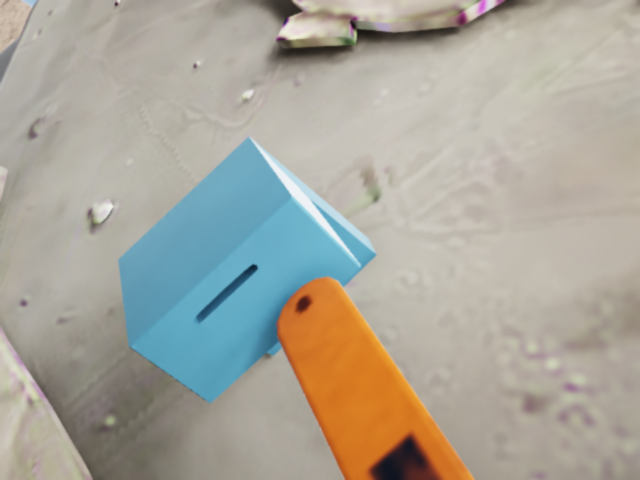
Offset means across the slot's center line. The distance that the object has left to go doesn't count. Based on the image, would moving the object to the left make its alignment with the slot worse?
No
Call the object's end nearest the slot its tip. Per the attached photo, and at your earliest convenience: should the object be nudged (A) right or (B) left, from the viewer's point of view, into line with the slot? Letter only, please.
B
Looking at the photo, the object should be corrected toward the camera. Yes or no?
Yes
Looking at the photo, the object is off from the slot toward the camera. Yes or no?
No
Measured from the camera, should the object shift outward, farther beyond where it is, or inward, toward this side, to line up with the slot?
Inward
